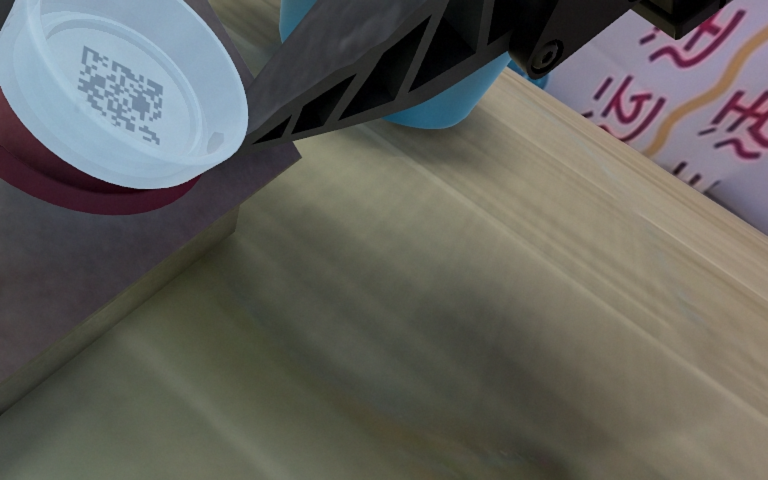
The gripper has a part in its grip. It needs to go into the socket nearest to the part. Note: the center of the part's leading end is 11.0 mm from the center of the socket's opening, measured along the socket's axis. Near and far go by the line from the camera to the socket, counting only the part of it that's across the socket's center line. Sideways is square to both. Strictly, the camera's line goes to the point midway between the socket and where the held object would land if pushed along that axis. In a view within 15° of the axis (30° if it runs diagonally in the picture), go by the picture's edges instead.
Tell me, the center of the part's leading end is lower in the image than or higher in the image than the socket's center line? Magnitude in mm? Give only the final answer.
2.1 mm lower
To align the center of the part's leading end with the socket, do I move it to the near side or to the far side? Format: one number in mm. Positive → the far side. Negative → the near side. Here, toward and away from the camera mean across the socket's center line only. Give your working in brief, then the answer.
Leading end at (120, 101), socket at (100, 100)
Gap along the axis ≈ 11.0 mm
Pushed straight in, it lands at (96, 123)
Its miss has a component of 20.7 px to the near side
Scale that way ≈ 4.76 px/mm
Offset = 20.7 / 4.76 = 4.3 mm
Answer: +4.3
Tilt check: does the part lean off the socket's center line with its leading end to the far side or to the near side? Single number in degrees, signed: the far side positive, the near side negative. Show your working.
Leading end at (120, 101)
10 mm back along its center line: (153, 72)
If it were straight, that would be at (147, 76)
The difference has a component of 7.2 px to the far side
At about 5.16 px/mm, that's 7.2 / 5.16 = 1.4 mm
Its tail end leans asin(1.4 / 10) = 8° that way, so its leading end points to the near side
Answer: -8
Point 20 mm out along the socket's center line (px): (148, 52)
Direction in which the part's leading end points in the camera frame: [-0.83, 0.27, 0.49]
